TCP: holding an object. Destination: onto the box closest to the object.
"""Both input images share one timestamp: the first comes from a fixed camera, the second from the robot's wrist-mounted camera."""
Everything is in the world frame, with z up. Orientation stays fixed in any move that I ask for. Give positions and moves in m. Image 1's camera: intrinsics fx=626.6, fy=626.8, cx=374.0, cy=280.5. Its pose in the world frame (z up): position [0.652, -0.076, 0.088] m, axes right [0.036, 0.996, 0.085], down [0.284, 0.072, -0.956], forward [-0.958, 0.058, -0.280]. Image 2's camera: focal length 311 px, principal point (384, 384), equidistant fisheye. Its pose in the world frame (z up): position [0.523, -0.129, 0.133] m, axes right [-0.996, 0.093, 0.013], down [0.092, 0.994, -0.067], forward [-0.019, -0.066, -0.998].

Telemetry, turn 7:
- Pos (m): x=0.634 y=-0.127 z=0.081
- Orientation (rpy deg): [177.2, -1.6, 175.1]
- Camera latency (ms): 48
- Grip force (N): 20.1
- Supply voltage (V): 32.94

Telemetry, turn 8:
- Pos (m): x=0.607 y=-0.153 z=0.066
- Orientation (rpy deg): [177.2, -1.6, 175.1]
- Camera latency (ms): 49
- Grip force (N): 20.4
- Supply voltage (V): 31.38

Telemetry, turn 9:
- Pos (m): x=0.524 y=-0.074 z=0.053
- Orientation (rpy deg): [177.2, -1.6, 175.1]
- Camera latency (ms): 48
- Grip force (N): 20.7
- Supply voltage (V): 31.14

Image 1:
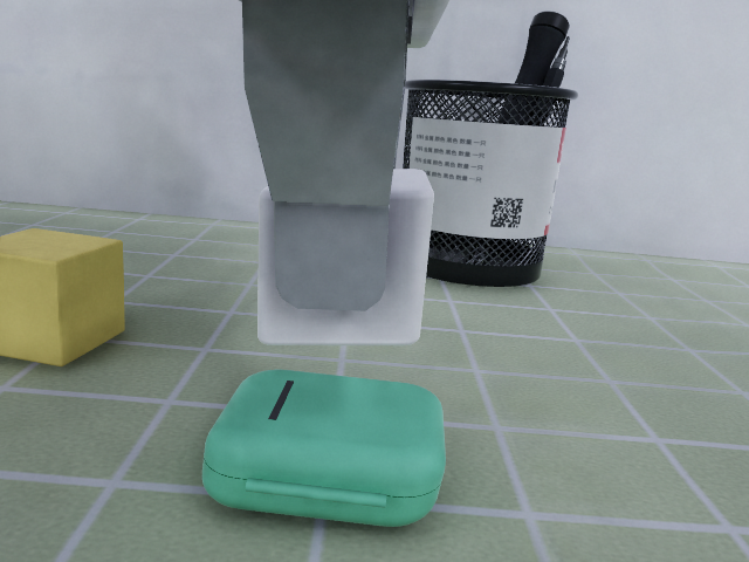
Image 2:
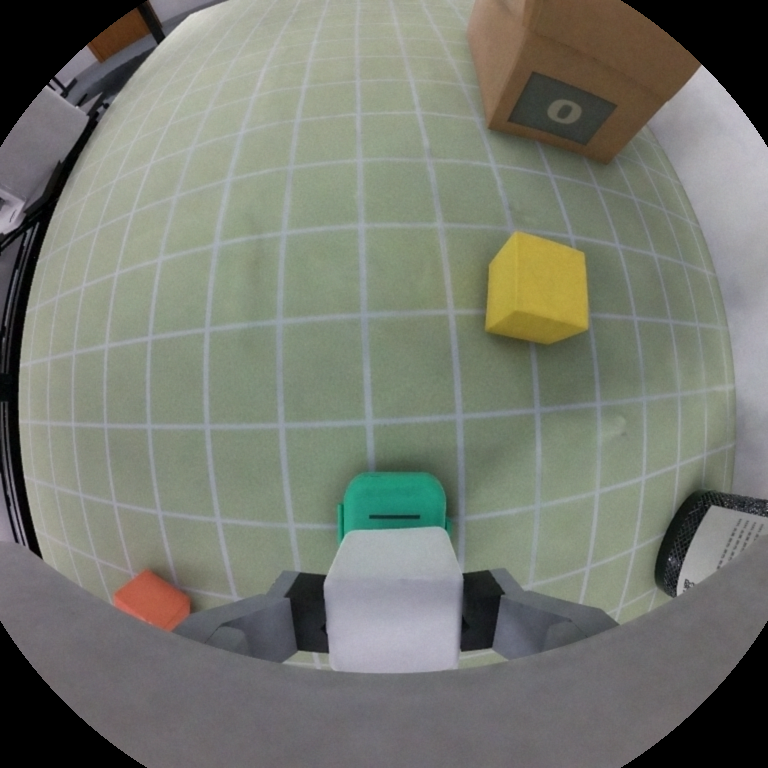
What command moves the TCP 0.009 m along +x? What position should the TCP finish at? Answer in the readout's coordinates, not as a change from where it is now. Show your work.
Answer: Now at x=0.524 y=-0.074 z=0.053
Move by x=0.009 y=0.000 z=0.000
x: 0.524 + 0.009 = 0.533
y: -0.074 + 0.000 = -0.074
z: 0.053 + 0.000 = 0.053
Answer: x=0.533 y=-0.074 z=0.053
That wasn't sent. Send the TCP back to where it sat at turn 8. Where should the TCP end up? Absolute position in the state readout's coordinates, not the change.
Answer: x=0.607 y=-0.153 z=0.066
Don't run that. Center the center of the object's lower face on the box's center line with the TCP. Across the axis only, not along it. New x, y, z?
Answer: x=0.524 y=-0.074 z=0.053
